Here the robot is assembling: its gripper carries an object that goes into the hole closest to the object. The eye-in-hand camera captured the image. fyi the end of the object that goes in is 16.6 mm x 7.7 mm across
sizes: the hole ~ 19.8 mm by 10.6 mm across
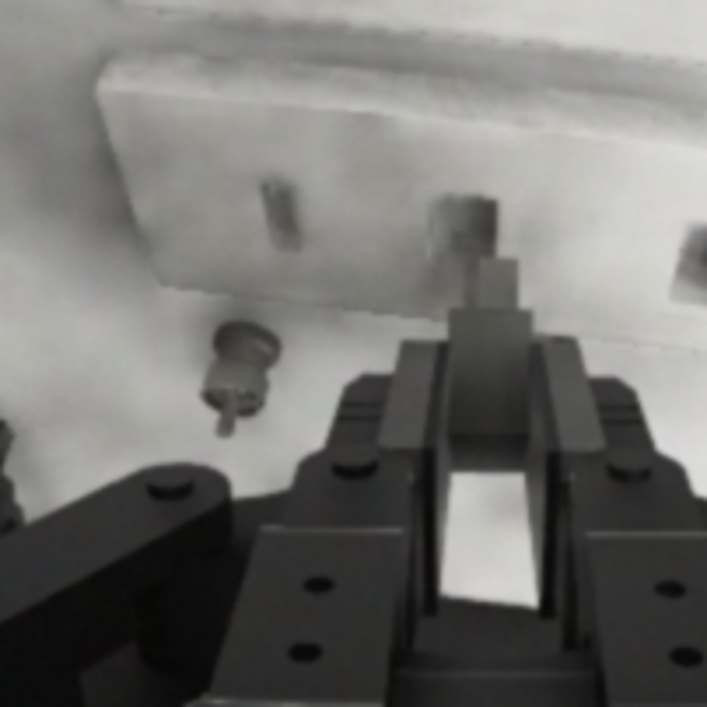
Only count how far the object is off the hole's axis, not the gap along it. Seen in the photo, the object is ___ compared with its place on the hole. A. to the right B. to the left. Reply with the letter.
A
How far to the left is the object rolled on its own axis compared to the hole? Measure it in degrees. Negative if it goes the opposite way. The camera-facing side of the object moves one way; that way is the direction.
0
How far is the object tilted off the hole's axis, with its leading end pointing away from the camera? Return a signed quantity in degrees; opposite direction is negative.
-11
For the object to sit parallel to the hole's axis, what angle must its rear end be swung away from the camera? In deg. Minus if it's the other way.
-11
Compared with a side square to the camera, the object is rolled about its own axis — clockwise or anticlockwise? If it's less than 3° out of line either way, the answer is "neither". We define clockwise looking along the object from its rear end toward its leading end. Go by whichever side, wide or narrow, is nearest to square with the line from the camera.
neither
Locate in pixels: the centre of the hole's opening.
[461, 237]
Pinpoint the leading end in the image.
[490, 280]
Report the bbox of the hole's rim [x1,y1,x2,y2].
[426, 195, 497, 278]
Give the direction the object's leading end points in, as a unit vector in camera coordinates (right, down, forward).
[0.02, -0.92, 0.40]
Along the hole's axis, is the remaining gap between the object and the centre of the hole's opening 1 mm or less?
No
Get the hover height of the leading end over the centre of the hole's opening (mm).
7.3
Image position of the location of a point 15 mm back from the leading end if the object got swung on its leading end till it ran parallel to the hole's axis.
[477, 366]
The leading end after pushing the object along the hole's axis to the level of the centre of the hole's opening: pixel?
[496, 242]
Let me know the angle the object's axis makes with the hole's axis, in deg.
13
